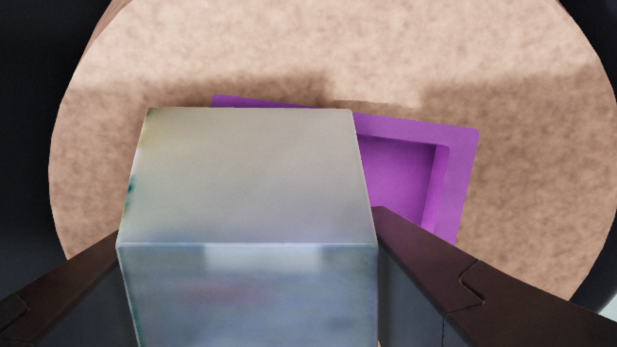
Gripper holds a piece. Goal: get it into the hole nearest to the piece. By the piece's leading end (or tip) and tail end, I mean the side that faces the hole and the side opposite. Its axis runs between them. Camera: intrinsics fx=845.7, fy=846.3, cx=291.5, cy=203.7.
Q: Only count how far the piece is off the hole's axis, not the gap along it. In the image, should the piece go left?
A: No

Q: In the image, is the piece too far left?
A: Yes

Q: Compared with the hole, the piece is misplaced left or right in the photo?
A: Left

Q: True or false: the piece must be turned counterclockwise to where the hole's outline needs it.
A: False

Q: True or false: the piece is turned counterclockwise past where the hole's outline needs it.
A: True

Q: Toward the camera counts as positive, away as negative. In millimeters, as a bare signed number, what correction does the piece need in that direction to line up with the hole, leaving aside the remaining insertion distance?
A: -10.1

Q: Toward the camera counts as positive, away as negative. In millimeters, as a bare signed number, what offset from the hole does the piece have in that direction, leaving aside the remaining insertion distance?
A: 10.1
